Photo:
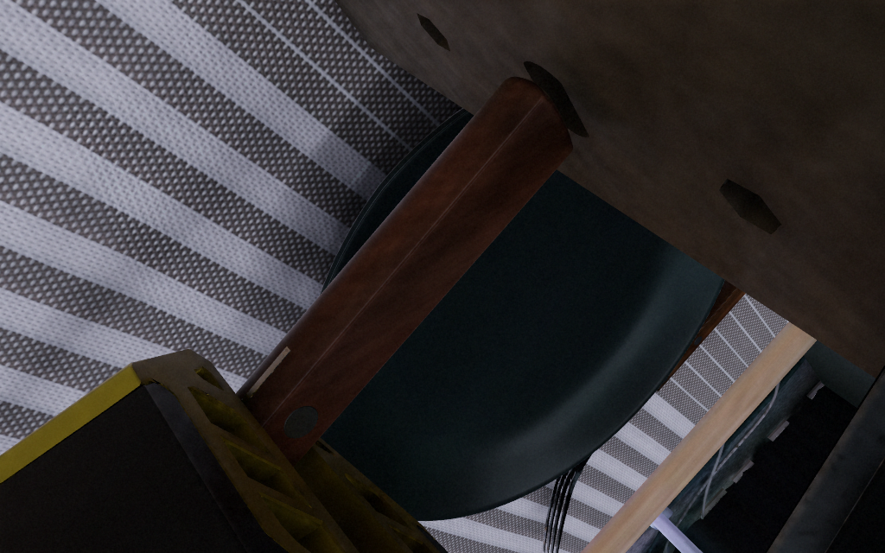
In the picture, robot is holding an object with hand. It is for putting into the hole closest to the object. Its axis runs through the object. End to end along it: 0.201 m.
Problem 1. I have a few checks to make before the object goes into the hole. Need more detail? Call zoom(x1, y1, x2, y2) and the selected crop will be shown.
zoom(250, 0, 700, 450)
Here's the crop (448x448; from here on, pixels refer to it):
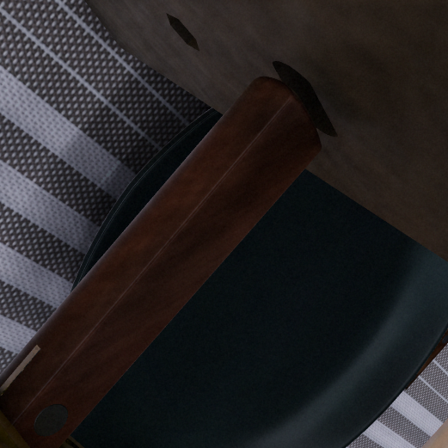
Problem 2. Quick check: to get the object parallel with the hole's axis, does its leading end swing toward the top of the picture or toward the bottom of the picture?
Down
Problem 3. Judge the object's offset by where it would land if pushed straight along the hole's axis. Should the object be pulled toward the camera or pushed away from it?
pushed
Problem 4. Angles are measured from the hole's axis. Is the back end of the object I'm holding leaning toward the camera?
Yes.
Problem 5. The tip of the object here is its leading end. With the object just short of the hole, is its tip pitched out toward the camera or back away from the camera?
Back away from the camera
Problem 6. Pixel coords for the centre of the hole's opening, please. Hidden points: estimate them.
(305, 99)
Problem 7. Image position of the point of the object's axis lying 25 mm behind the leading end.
(197, 219)
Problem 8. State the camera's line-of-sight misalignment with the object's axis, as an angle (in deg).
69
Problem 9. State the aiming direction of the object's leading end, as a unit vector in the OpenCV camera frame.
[0.64, -0.76, 0.11]
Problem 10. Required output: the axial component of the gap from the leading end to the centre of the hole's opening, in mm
3.7
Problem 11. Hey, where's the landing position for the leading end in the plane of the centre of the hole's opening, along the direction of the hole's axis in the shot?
(313, 88)
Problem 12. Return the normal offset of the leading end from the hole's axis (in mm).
7.9
